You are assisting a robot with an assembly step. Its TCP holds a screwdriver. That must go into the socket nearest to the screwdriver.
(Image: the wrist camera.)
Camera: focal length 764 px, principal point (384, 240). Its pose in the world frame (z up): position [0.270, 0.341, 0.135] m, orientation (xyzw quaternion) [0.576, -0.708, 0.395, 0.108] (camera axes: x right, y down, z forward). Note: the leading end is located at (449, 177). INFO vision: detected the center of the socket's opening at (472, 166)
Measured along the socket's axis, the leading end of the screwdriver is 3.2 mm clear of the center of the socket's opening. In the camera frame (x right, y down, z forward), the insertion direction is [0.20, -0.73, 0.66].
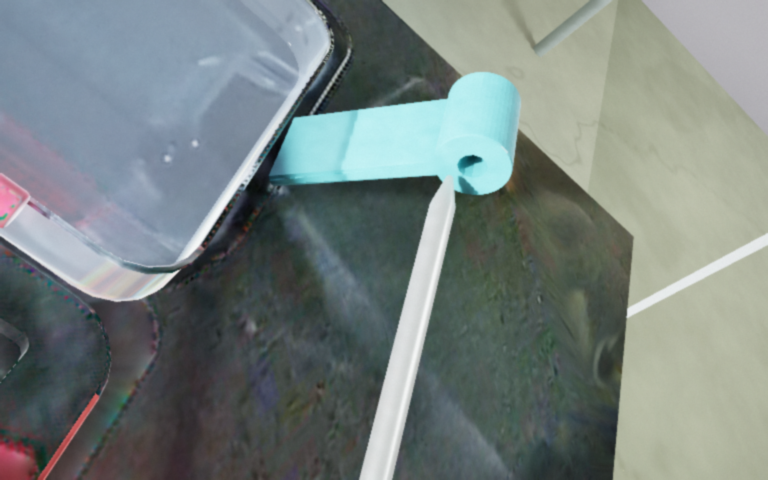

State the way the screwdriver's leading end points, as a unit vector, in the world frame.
[0.81, -0.56, 0.15]
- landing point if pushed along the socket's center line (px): (451, 167)
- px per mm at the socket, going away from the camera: 3.4

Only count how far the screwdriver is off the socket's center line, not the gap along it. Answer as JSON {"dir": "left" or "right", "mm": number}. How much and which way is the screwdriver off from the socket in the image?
{"dir": "left", "mm": 4}

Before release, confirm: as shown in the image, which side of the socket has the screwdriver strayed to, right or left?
Left

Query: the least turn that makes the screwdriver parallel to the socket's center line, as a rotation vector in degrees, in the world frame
[5, 7, -3]

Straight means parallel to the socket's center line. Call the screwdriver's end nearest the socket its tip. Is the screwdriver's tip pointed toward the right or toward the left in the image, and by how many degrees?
Toward the right, 2°

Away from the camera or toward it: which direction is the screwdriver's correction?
Toward the camera.
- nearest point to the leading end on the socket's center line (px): (470, 176)
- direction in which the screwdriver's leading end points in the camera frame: [0.24, -0.81, 0.53]

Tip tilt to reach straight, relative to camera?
9° away from the camera.

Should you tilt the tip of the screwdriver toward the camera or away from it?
away
